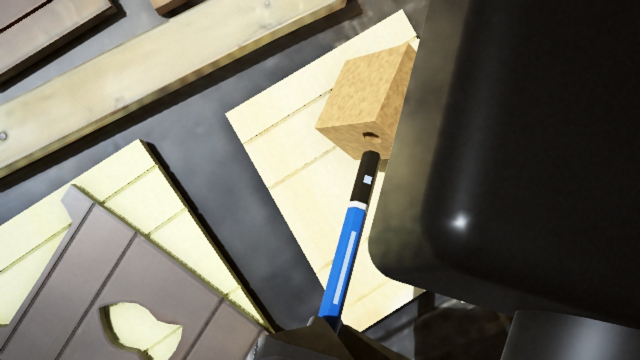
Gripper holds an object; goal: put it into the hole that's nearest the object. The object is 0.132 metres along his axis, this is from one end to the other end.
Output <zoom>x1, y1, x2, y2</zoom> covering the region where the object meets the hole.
<zoom>310, 100, 430, 220</zoom>
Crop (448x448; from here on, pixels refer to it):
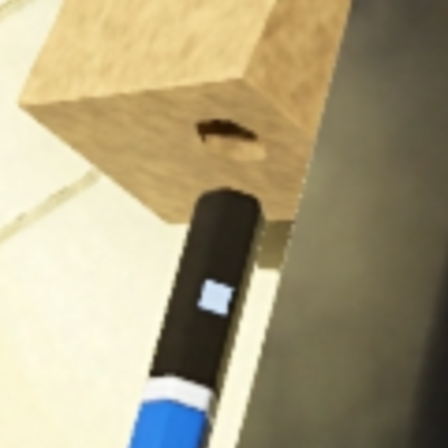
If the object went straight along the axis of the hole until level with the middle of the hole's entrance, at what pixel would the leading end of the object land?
(264,127)
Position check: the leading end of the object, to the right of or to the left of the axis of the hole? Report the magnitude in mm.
2.8 mm right
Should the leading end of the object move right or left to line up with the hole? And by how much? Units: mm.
2.8 mm left
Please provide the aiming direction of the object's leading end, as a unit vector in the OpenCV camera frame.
[0.27, -0.89, 0.36]
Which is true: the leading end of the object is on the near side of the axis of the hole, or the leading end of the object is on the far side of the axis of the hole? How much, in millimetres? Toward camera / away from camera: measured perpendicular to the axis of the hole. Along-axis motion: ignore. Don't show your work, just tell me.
6.5 mm to the near side
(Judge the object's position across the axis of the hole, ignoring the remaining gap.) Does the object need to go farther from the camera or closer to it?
Farther from the camera, by 6.5 mm.
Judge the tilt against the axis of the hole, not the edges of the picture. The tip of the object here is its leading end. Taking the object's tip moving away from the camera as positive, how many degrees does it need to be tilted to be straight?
-3.6°
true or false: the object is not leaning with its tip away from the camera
false
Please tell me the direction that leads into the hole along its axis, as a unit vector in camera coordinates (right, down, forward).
[0.39, -0.87, 0.29]
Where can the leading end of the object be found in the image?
(234,196)
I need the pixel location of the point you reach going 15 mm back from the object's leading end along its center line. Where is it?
(201,321)
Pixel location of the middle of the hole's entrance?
(231,140)
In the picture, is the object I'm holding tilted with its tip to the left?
Yes
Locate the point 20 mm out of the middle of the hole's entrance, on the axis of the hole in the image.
(165,294)
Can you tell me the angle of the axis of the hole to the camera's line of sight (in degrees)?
65.9
